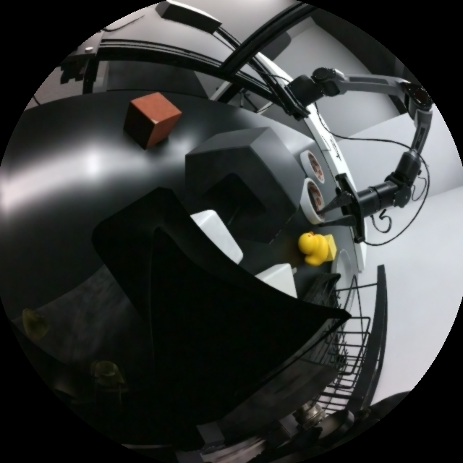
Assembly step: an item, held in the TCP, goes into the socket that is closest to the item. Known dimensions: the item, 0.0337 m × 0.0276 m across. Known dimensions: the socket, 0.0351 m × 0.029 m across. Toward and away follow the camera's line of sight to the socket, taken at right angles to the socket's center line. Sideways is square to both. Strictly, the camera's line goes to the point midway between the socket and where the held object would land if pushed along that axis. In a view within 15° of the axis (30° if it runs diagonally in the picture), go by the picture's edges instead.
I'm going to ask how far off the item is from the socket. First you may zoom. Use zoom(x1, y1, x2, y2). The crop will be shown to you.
zoom(150, 150, 280, 280)
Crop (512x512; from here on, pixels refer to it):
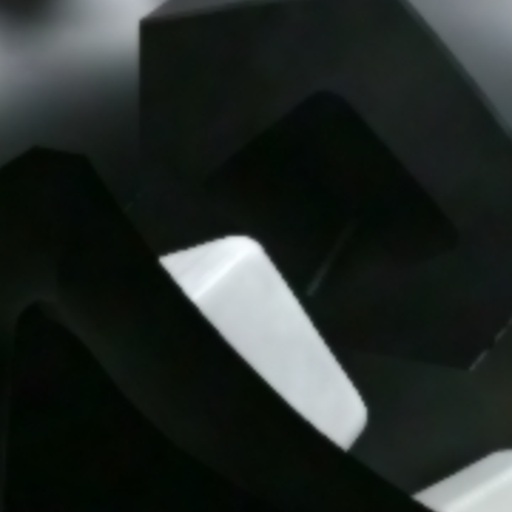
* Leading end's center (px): [239, 332]
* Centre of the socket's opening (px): [320, 210]
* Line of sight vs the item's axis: 63 degrees
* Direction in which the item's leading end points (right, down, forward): [0.56, -0.63, 0.54]
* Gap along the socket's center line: 24.3 mm
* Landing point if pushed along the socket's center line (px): [320, 212]
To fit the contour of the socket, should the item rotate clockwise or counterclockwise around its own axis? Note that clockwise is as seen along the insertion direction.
Counterclockwise
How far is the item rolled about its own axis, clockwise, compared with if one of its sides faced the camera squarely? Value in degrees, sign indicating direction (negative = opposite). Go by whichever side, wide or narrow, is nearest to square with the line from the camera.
21
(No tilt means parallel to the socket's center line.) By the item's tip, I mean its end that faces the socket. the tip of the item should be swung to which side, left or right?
left
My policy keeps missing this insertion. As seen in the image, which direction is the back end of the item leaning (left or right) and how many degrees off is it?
Left, 9 degrees
